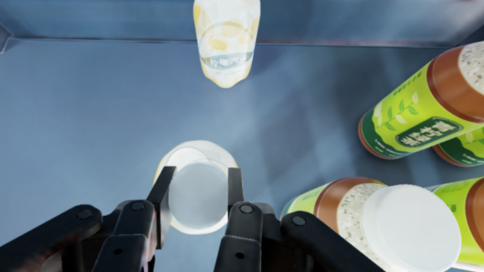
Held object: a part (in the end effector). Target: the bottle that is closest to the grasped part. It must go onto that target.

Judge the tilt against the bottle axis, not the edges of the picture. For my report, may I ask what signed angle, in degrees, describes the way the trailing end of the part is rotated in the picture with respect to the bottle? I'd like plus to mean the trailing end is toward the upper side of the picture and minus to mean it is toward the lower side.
-13°
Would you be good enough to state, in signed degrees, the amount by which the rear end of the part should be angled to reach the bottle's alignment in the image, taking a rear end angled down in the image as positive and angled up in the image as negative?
-13°
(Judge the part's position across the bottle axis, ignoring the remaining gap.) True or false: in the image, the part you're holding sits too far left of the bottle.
False
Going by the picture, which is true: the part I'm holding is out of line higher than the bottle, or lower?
lower
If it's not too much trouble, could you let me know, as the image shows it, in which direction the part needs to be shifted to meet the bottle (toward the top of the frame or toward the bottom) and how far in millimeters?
Toward the top of the frame, 12.3 mm
